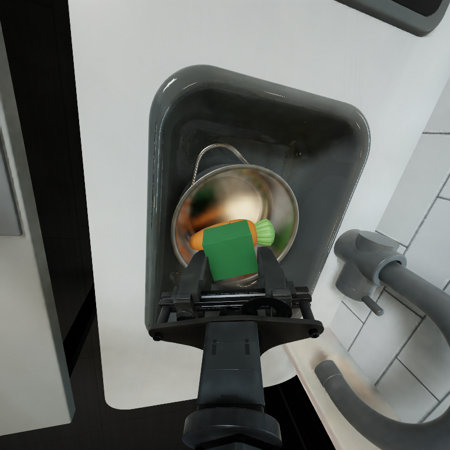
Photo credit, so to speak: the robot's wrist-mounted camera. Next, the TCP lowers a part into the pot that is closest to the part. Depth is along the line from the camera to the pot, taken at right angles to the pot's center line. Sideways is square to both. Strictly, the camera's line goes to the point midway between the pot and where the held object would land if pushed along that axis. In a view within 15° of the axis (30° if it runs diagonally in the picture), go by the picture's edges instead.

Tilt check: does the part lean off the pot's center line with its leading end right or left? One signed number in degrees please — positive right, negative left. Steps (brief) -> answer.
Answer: Leading end at [229, 241]
20 mm back along its center line: [231, 254]
If it were straight, that would be at [235, 253]
The difference has a component of 4.5 px left
At about 1.22 px/mm, that's 4.5 / 1.22 = 3.7 mm
Its rear end leans asin(3.7 / 20) = 11° that way, so its leading end points right
Answer: 11
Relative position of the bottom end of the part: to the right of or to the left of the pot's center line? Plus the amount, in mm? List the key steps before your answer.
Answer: Leading end at [229, 241], pot at [239, 232]
Gap along the axis ≈ 4.3 mm
Pushed straight in, it lands at [228, 239]
Its miss has a component of 12.9 px left
Scale that way ≈ 1.09 px/mm
Offset = 12.9 / 1.09 = 11.8 mm
Answer: left, 11.8 mm
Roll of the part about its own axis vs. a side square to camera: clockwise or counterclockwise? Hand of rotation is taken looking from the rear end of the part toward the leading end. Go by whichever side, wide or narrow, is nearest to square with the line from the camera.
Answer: counterclockwise
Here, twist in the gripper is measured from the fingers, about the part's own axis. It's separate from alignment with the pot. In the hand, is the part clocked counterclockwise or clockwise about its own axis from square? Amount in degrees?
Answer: counterclockwise, 7°
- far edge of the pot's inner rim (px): [262, 273]
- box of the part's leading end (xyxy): [203, 219, 253, 262]
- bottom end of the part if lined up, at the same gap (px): [240, 234]
